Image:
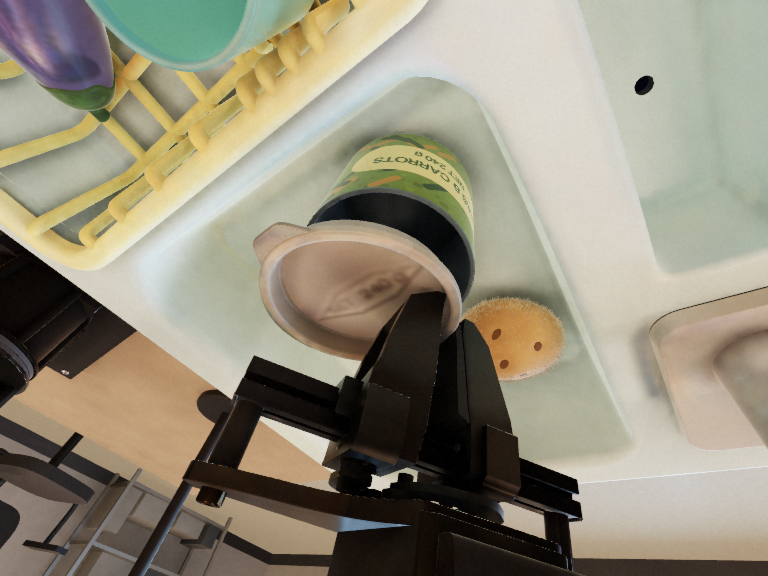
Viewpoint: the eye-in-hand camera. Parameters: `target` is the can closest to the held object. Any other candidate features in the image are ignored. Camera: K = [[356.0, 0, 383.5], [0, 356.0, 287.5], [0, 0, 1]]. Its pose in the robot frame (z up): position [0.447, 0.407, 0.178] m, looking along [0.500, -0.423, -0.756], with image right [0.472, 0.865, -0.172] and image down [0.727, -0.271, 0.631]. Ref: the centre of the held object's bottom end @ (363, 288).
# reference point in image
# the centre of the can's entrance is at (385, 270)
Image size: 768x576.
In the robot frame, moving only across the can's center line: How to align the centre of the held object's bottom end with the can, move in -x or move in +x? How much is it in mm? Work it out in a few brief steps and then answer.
Move right ≈ 5.4 mm, along [0.68, 0.73, 0.00]
Move away from the camera ≈ -0.5 mm, along [0.73, -0.68, 0.00]
x: 5.4 × 0.68 + -0.5 × 0.73 = 3.3 mm
So: +x, 3.3 mm
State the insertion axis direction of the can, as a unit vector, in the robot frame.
[0.00, 0.00, -1.00]
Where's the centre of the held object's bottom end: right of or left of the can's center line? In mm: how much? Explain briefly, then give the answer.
Leading end at (363, 288), can at (385, 270)
Gap along the axis ≈ 12.4 mm
Pushed straight in, it lands at (370, 267)
Its miss has a component of 15.0 px left
Scale that way ≈ 2.76 px/mm
Offset = 15.0 / 2.76 = 5.4 mm
So: left, 5.4 mm
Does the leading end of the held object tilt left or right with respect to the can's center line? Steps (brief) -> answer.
Leading end at (363, 288)
10 mm back along its center line: (358, 312)
If it were straight, that would be at (356, 308)
The difference has a component of 3.3 px right
At about 3.16 px/mm, that's 3.3 / 3.16 = 1.0 mm
Its rear end leans asin(1.0 / 10) = 6° that way, so its leading end points left
So: left
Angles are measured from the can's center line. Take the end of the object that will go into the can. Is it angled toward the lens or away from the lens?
Toward the lens
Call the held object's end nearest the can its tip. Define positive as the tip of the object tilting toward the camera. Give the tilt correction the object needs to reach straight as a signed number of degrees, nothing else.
-8
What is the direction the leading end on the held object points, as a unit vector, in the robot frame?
[-0.17, 0.01, -0.99]
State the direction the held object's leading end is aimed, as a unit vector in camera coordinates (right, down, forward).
[0.10, -0.75, 0.66]
